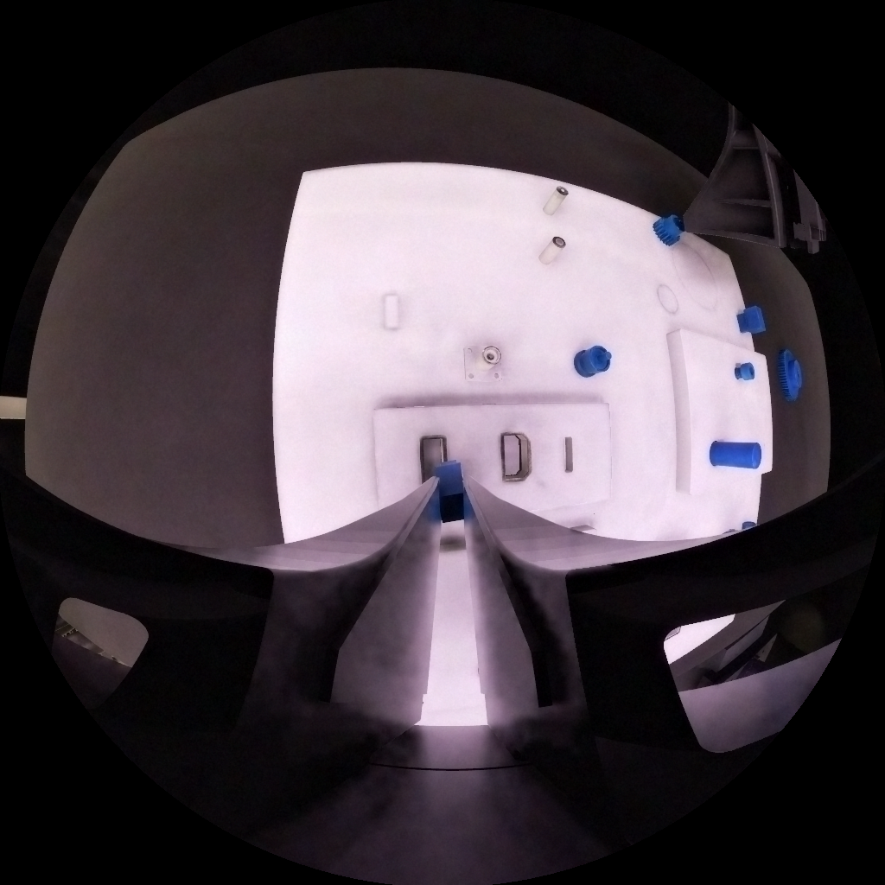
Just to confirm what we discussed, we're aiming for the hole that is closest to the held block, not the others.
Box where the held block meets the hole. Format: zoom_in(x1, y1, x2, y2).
zoom_in(410, 410, 560, 560)
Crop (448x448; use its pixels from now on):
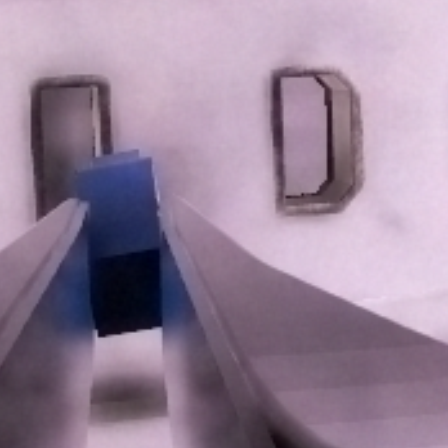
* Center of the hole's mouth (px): (73, 157)
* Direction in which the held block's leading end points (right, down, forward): [0.03, -0.21, 0.98]
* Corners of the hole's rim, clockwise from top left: (39, 88), (98, 85), (106, 224), (47, 229)
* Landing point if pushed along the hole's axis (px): (120, 208)
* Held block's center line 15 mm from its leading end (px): (129, 256)
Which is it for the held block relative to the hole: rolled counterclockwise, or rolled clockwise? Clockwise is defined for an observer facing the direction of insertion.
Counterclockwise
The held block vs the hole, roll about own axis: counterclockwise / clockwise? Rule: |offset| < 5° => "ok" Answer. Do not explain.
Counterclockwise
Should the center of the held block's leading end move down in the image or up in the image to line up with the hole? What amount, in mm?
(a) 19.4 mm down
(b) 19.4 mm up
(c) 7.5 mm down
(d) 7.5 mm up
d
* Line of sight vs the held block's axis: 19°
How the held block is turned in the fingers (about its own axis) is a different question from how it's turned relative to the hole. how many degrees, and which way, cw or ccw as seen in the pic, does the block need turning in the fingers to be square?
9° cw
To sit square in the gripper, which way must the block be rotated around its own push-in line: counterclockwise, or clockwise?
It must be rotated clockwise, by 9 degrees.
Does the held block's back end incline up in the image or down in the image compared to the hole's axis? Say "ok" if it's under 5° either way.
Down
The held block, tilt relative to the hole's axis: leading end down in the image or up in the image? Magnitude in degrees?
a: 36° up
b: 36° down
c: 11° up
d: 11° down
c
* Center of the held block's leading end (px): (128, 215)
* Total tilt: 14°
